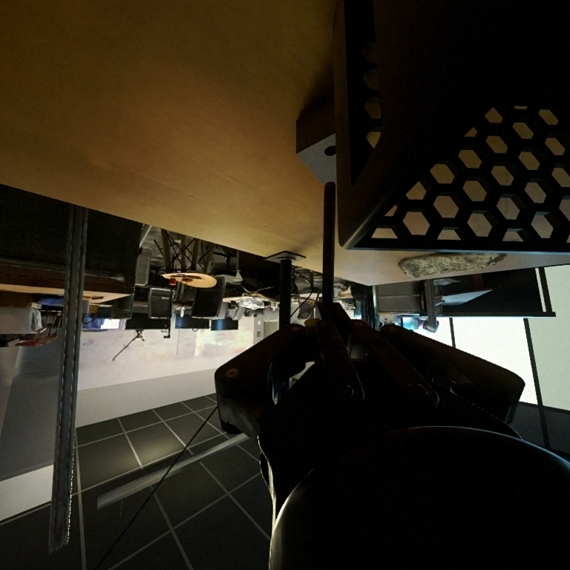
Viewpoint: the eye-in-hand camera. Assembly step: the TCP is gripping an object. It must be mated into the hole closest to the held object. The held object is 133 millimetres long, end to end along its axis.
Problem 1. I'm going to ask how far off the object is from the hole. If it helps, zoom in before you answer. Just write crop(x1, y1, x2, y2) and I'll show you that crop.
crop(300, 120, 400, 220)
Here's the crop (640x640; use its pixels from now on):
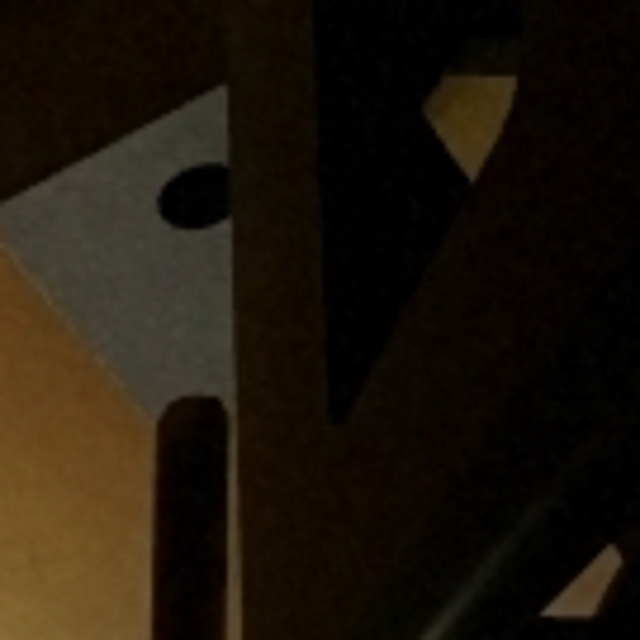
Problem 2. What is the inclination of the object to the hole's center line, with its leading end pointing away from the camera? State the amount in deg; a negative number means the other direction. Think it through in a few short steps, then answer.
If it were straight, the object would be seen about 55° from end-on
It's seen about 67° from end-on
Its tail end leans 67 - 55 = 12° further from the camera, so its leading end points nearer to the camera
Answer: -12
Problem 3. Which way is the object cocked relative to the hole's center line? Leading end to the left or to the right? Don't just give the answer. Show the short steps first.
Leading end at [193, 406]
20 mm back along its center line: [189, 570]
If it were straight, that would be at [196, 555]
The difference has a component of 7.2 px to the left
At about 8.32 px/mm, that's 7.2 / 8.32 = 0.9 mm
Its tail end leans asin(0.9 / 20) = 3° that way, so its leading end points to the right
Answer: right
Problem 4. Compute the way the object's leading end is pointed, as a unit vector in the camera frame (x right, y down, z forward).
[0.01, -1.00, -0.04]
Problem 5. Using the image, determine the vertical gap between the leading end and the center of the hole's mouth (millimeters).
28.4 mm
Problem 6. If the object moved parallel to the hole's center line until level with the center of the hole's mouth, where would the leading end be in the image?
[188, 203]
